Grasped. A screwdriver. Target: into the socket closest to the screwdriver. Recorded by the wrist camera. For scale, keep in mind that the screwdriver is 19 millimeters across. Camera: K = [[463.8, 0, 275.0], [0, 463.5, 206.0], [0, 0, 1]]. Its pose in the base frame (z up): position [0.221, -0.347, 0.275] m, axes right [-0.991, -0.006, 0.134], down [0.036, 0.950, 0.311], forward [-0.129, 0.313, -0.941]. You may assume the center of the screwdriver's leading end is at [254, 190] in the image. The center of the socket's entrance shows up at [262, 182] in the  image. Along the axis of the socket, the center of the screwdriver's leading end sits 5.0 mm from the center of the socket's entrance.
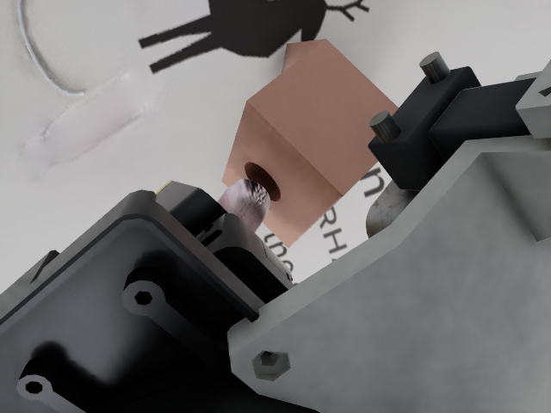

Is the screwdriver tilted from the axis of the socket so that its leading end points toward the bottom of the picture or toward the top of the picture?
Up
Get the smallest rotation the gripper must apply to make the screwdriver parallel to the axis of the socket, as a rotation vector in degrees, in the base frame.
[-5, 14, -6]
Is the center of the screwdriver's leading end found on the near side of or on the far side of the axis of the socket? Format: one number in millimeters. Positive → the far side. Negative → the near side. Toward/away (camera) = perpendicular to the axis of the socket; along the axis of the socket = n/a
-0.1
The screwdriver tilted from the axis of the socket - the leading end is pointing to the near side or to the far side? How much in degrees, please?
Far side, 11°
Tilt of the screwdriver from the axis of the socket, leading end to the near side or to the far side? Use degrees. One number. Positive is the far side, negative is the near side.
11
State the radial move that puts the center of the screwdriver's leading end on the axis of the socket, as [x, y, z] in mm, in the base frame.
[0.3, -0.3, -0.3]
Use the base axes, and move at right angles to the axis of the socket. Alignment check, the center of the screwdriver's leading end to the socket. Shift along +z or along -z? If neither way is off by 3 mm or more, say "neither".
neither
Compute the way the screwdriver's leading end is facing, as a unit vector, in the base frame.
[-0.55, -0.51, -0.66]
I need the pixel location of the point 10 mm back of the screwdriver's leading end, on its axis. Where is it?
[242, 207]
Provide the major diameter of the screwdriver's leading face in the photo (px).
38 px
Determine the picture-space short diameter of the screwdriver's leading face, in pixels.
20 px
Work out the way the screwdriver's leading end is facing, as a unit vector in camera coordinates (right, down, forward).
[0.46, -0.71, 0.54]
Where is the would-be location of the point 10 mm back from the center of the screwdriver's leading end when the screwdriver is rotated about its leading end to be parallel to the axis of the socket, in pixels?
[237, 205]
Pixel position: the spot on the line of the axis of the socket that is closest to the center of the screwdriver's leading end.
[254, 189]
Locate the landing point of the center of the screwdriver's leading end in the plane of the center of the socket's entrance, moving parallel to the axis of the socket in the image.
[263, 182]
